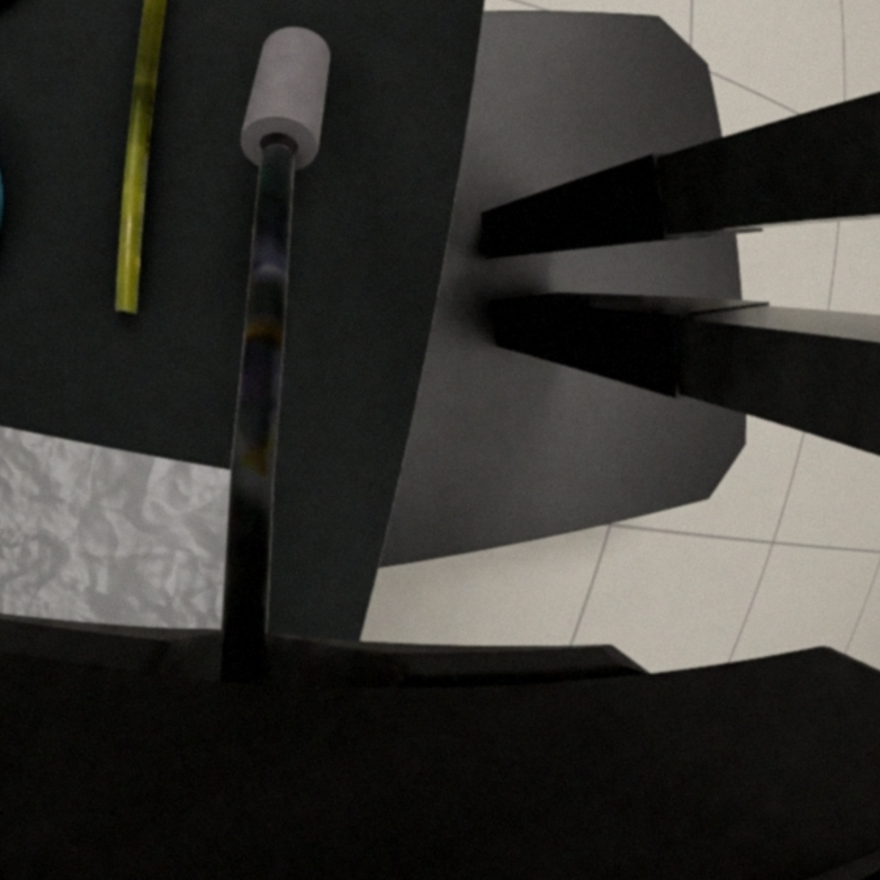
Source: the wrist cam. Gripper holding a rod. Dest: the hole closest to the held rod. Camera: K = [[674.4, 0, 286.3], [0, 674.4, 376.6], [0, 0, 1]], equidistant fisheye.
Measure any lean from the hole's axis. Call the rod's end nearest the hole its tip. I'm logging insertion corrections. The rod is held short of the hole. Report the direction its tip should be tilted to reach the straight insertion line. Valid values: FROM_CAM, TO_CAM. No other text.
FROM_CAM
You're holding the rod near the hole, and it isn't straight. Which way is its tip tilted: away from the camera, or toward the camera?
toward
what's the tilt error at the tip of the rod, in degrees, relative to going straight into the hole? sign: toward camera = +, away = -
+3°
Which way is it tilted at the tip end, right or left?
left
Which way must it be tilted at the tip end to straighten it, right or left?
right
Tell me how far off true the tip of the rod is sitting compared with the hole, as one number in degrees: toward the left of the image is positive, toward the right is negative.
4°
